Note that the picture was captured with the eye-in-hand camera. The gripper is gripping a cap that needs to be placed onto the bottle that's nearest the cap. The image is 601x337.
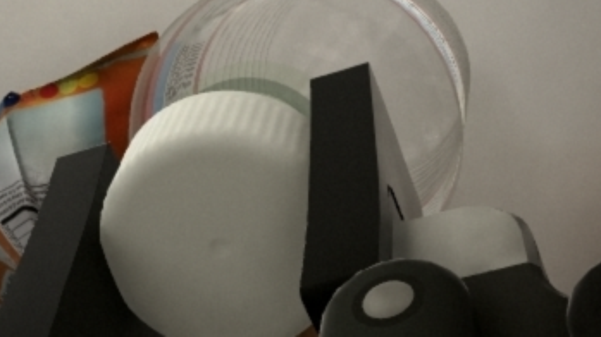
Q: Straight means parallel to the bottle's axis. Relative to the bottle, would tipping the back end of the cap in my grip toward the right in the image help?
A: No
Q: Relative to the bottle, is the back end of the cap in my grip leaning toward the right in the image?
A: Yes
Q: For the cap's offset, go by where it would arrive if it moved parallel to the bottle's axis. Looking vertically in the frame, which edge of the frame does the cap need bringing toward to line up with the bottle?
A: The bottom edge
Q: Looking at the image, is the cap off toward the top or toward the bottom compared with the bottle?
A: It's off toward the top of the image.
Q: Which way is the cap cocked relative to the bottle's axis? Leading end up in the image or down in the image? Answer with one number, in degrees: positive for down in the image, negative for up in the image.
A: -14.9
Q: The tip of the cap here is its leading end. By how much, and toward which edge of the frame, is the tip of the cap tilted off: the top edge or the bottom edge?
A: 14.9° toward the top edge
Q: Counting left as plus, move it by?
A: 6.5 mm
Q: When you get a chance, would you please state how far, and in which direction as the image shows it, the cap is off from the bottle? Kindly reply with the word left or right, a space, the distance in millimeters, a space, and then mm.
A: right 6.5 mm
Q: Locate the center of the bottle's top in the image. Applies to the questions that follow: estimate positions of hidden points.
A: (248, 169)
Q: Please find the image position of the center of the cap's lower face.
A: (233, 201)
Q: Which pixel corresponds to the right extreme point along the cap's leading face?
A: (352, 201)
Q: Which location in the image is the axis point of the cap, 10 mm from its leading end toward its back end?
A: (221, 243)
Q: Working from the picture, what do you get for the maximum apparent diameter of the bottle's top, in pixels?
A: 187
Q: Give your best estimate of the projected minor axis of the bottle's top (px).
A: 175
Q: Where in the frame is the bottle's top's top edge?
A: (248, 77)
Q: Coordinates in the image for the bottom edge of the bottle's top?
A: (248, 261)
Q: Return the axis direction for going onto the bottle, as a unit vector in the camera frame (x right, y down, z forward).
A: [0.23, -0.03, 0.97]
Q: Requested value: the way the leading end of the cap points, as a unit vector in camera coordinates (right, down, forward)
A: [0.13, -0.29, 0.95]
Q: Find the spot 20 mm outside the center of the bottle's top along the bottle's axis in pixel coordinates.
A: (217, 194)
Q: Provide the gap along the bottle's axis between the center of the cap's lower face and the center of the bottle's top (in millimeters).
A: 38.4
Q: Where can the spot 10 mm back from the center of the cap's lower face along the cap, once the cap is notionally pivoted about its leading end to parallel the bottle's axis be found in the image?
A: (212, 219)
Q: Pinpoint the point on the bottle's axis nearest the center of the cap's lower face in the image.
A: (179, 223)
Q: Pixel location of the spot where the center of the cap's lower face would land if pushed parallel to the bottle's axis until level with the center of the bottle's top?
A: (290, 152)
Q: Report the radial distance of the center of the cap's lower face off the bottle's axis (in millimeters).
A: 7.1
